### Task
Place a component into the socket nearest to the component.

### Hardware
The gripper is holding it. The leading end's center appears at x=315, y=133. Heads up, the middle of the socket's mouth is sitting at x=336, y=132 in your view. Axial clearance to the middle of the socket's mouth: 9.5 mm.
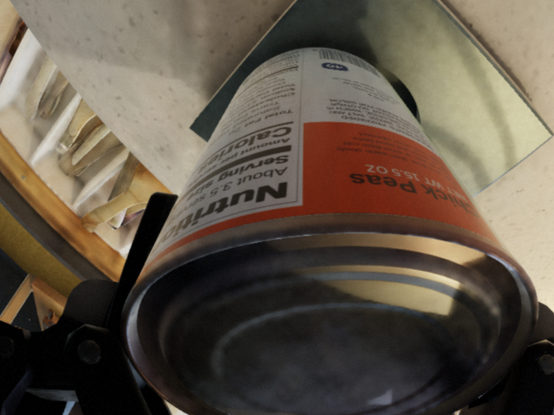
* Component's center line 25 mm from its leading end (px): x=317, y=161
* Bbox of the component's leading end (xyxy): [229, 46, 402, 206]
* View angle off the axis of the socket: 34 degrees
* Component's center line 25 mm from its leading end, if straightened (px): x=307, y=171
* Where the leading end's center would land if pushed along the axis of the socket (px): x=318, y=121

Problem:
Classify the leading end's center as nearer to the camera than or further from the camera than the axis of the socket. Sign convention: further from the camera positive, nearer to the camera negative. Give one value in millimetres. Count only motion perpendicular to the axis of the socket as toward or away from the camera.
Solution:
-4

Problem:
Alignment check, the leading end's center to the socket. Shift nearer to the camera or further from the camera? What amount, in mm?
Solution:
4 mm further

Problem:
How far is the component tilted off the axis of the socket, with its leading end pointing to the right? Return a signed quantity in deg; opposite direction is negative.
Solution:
-7

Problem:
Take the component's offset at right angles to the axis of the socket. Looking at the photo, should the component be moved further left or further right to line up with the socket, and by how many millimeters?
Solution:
Further right, 9 mm

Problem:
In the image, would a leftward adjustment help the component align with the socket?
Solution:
No

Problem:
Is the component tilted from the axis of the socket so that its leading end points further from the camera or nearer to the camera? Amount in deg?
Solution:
11 degrees further

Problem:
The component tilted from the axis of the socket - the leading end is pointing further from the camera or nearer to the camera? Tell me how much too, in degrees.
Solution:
11 degrees further
